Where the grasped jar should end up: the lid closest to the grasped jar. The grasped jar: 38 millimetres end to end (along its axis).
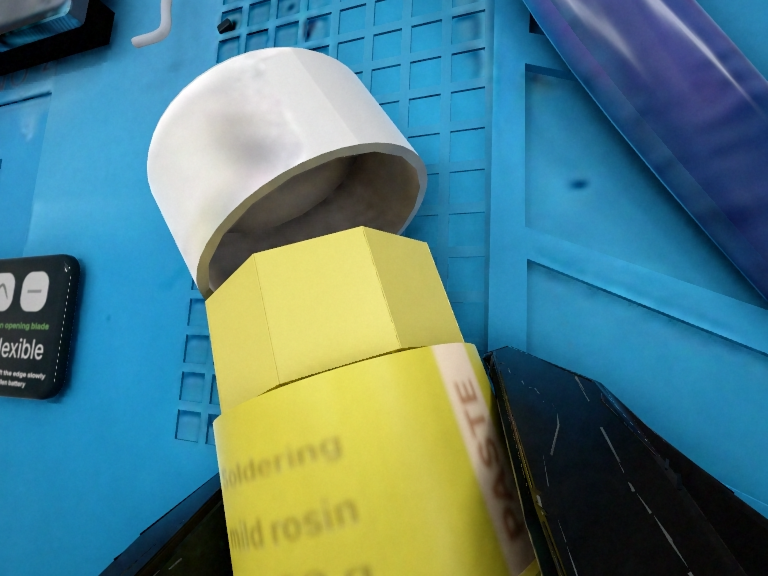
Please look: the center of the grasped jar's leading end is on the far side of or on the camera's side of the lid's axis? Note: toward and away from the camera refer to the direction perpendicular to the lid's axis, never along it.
far side
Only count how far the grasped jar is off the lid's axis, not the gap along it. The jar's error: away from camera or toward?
Away from the camera.
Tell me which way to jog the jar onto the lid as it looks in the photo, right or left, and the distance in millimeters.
Right, 3.2 millimeters
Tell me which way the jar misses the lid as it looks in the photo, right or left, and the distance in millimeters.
Left, 3.2 millimeters
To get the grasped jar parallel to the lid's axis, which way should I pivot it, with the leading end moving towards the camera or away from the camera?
towards
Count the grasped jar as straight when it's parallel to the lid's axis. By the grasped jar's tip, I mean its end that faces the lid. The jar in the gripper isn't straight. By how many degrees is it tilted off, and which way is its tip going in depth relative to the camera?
2°, tip away from the camera
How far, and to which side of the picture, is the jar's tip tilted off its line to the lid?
15° to the right
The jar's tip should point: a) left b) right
a
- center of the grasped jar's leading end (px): (325, 287)
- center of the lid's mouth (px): (324, 241)
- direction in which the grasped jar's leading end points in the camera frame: [-0.29, -0.90, 0.34]
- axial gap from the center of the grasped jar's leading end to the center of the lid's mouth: 5.4 mm
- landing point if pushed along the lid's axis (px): (307, 257)
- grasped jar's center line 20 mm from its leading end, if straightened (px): (402, 416)
